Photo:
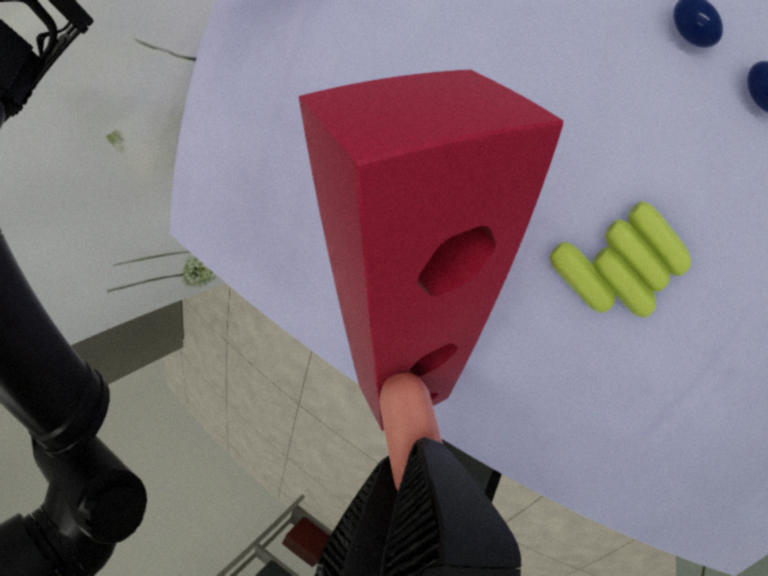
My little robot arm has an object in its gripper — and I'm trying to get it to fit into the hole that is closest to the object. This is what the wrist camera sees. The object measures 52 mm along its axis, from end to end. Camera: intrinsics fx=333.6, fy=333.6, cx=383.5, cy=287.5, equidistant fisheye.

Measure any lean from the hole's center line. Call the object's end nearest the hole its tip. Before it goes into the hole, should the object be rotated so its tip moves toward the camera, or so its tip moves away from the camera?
It should be rotated so its tip moves toward the camera.
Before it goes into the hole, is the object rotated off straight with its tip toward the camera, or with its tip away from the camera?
It's rotated with its tip away from the camera.
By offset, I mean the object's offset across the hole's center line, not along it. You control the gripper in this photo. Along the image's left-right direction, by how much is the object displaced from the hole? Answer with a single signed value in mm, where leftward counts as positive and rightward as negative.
+16 mm
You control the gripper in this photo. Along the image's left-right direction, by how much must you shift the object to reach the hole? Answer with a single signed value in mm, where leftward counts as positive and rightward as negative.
-16 mm
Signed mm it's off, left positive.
16 mm
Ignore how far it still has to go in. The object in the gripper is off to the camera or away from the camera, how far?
To the camera, 7 mm.
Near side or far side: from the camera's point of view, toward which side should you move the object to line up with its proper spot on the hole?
Far side
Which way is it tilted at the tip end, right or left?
right
